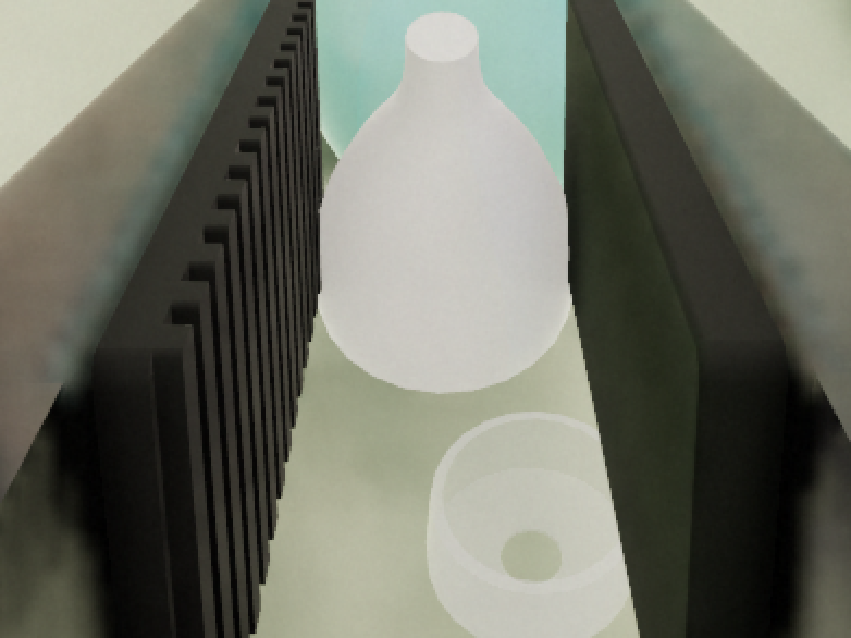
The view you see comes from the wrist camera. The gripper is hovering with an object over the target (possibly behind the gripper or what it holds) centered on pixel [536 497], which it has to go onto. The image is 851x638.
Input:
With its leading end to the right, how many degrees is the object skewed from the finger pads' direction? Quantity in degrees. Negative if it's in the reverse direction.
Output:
0
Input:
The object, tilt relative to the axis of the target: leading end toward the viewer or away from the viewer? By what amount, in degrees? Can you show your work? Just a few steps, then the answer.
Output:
If it were straight, the object would be seen about 39° from end-on
It's seen about 38° from end-on
Its tail end leans 39 - 38 = 1° toward the viewer, so its leading end points away from the viewer
So: away, 1 degree
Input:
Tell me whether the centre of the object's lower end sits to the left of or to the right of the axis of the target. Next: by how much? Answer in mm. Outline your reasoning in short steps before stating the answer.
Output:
Leading end at (444, 288), target at (536, 497)
Gap along the axis ≈ 29.0 mm
Pushed straight on, it lands at (445, 488)
Its miss has a component of 90.3 px to the left
Scale that way ≈ 11.03 px/mm
Offset = 90.3 / 11.03 = 8.2 mm
So: left, 8.2 mm
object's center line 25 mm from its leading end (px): (443, 48)
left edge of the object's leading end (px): (316, 283)
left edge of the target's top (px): (429, 492)
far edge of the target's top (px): (537, 408)
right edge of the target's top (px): (643, 501)
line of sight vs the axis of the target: 31 degrees
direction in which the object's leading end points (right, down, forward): [0.00, 0.62, 0.78]
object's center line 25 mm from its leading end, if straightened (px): (442, 44)
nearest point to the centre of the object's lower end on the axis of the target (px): (551, 297)
